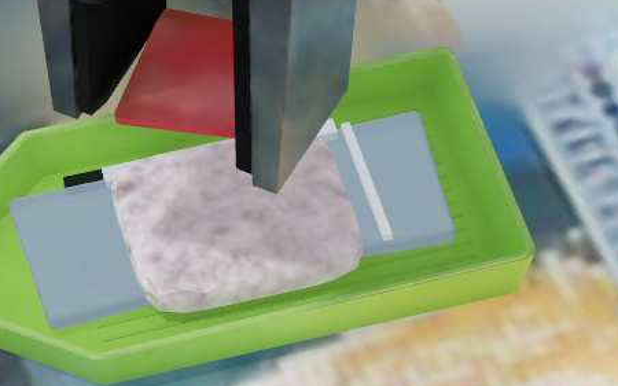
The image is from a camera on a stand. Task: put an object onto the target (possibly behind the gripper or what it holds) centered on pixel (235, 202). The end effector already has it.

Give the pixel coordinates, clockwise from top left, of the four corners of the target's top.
(113, 160), (312, 118), (359, 244), (156, 288)

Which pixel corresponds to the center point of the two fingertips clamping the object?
(200, 95)

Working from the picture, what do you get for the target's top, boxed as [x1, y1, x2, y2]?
[113, 118, 359, 288]

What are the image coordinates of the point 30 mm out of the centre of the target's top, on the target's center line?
(228, 68)

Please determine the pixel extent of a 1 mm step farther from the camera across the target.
4.7

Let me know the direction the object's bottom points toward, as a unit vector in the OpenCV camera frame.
[-0.01, 0.67, 0.74]

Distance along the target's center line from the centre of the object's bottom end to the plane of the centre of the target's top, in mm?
34.8 mm

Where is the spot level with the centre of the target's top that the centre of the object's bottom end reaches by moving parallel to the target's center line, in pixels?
(218, 238)

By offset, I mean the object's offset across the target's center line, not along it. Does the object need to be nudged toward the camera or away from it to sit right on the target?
Away from it

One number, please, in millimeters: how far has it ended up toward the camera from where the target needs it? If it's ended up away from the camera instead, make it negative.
+7.4 mm

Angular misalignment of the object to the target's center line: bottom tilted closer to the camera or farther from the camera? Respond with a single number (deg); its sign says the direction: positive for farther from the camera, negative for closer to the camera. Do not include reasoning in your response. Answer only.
0
